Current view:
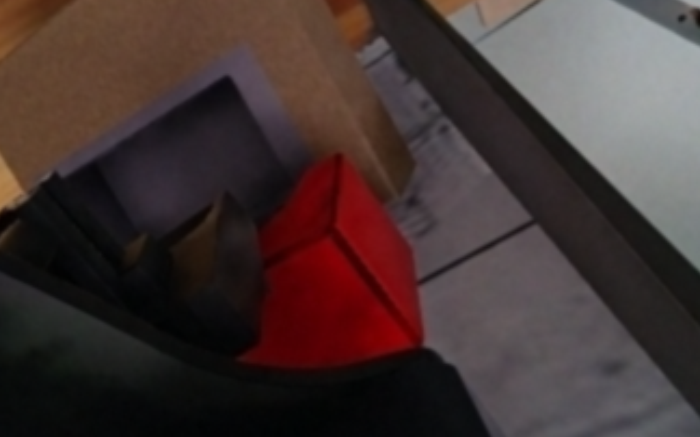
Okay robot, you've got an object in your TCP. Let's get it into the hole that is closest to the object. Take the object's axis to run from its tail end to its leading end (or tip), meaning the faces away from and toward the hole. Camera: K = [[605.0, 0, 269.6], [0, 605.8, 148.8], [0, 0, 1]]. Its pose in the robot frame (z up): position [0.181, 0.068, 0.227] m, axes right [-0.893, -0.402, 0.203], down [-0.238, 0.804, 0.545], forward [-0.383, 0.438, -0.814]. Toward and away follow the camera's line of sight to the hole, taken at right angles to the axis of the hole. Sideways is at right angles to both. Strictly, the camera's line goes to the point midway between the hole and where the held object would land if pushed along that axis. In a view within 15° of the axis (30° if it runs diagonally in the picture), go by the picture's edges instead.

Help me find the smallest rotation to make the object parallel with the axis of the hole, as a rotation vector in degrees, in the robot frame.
[0, 15, 0]
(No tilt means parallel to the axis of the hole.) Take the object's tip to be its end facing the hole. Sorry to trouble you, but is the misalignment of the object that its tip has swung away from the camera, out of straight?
Yes
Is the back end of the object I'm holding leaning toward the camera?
Yes.
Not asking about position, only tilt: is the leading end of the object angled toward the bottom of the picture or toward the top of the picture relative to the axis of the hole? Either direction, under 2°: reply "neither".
up
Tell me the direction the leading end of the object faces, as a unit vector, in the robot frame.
[-0.37, 0.01, -0.93]
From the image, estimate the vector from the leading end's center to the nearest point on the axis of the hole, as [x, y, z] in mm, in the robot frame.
[27.2, 7.3, -19.9]
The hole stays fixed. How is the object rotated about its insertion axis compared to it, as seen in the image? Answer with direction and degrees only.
counterclockwise 2 degrees
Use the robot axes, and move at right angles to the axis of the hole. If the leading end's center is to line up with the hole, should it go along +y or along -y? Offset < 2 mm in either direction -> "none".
+y
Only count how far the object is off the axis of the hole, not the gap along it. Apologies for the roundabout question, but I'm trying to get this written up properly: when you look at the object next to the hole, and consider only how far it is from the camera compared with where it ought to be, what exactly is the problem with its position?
It's too close to the camera
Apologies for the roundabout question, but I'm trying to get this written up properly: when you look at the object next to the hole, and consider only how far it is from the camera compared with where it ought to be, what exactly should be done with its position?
Move it farther from the camera
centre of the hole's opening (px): (168, 187)
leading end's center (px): (265, 263)
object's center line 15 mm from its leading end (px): (255, 305)
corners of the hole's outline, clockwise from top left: (56, 180), (228, 73), (300, 196), (119, 281)
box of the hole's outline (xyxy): [56, 73, 300, 281]
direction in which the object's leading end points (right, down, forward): [0.14, -0.42, 0.90]
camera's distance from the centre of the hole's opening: 16.3 cm
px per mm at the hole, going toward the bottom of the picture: 3.8
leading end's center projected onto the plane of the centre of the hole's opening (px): (287, 236)
